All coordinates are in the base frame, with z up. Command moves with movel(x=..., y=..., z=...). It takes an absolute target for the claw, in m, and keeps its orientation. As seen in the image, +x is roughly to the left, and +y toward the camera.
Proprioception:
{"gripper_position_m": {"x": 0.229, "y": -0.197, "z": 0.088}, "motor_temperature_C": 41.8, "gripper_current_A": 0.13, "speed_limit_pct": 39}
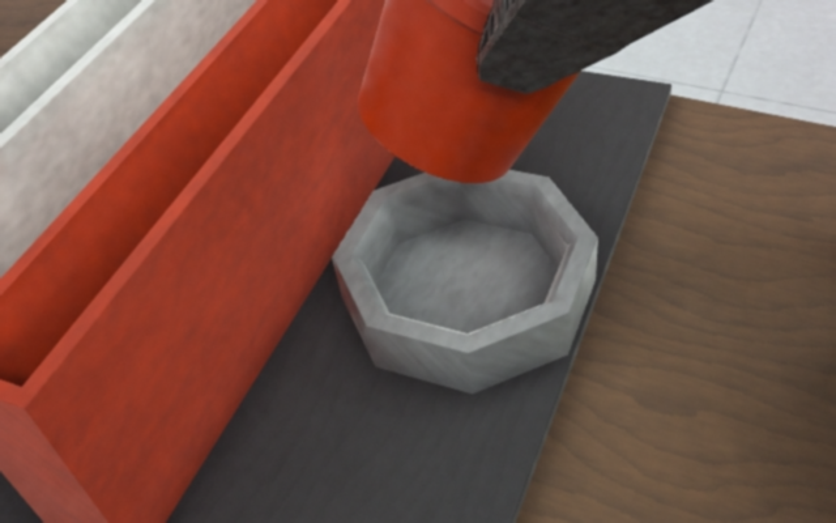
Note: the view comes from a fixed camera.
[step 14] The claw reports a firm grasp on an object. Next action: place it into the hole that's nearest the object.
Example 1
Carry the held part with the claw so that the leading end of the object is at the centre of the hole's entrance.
movel(x=0.226, y=-0.198, z=0.054)
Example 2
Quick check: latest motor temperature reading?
41.8 C
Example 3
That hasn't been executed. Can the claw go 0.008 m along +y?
movel(x=0.229, y=-0.189, z=0.088)
